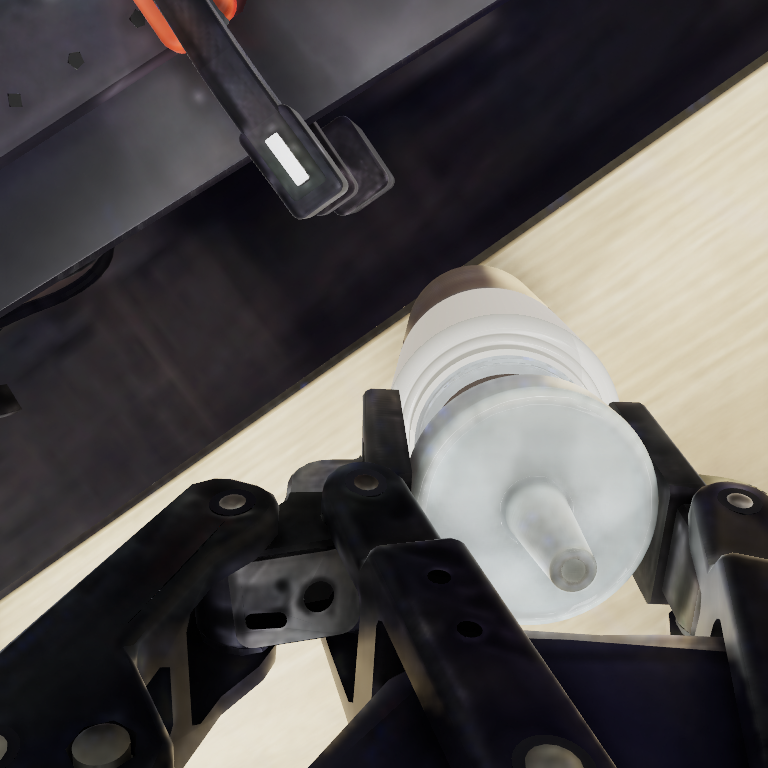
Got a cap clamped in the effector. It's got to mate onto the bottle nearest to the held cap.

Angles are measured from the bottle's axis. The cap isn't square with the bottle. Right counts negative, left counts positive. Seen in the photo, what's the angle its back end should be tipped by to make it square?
6°

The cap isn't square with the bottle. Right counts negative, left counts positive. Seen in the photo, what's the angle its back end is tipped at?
-6°

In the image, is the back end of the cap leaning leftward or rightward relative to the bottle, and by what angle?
Rightward, 6°

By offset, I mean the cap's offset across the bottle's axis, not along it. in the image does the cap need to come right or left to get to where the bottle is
left

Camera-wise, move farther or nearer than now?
Nearer

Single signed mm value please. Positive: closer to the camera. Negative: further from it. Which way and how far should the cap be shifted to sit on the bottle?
1.5

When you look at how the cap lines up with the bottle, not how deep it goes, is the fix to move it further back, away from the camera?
No
